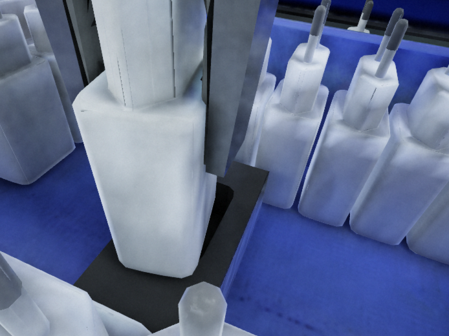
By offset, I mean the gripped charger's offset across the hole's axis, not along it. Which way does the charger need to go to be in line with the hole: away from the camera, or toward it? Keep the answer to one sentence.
It needs to go away from the camera.
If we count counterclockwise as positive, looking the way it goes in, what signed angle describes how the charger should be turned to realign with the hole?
-12°
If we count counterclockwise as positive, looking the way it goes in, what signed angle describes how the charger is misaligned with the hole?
12°
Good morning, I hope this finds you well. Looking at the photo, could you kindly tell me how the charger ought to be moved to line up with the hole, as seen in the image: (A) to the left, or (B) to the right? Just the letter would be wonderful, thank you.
B
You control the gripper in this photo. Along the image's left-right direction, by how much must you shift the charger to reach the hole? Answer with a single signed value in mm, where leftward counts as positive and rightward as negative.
-6 mm
